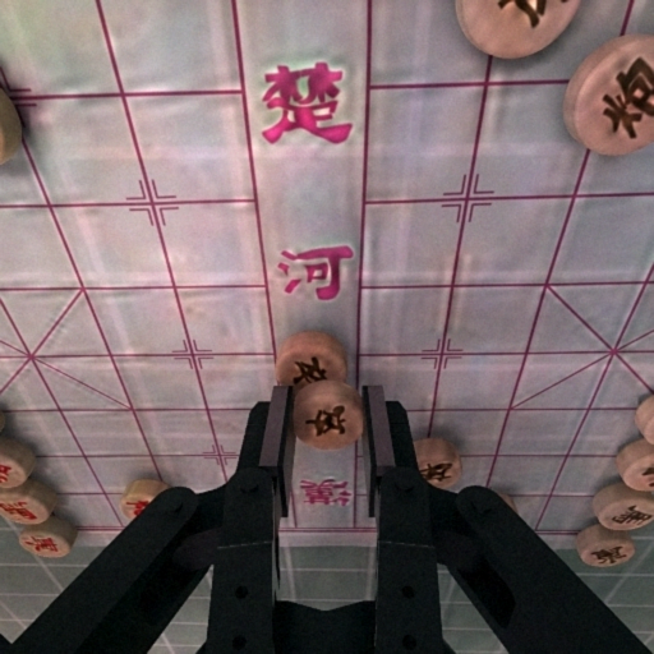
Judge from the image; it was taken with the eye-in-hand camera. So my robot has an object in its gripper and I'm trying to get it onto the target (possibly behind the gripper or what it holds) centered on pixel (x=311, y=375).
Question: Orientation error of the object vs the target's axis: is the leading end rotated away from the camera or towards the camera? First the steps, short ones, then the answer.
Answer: If it were straight, the object would be seen about 47° from end-on
It's seen about 41° from end-on
Its rear end leans 47 - 41 = 6° towards the camera, so its leading end points away from the camera
So: Away
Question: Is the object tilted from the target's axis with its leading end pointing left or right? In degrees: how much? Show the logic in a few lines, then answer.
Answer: Leading end at (328, 405)
10 mm back along its center line: (328, 425)
If it were straight, that would be at (328, 427)
The difference has a component of 0.2 px right
At about 2.99 px/mm, that's 0.2 / 2.99 = 0.1 mm
Its rear end leans asin(0.1 / 10) = 1° that way, so its leading end points left
So: Left, 1 deg
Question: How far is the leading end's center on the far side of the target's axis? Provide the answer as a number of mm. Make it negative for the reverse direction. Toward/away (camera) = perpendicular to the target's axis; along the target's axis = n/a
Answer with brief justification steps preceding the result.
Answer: Leading end at (328, 405), target at (311, 375)
Gap along the axis ≈ 3.0 mm
Pushed straight on, it lands at (328, 399)
Its miss has a component of 23.4 px away from the camera
Scale that way ≈ 2.06 px/mm
Offset = 23.4 / 2.06 = 11.4 mm
So: 11.4
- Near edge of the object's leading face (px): (330, 377)
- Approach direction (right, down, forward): [0.02, -0.60, 0.80]
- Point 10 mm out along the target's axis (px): (309, 396)
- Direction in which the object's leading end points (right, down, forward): [0.01, -0.53, 0.85]
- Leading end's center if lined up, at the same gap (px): (310, 381)
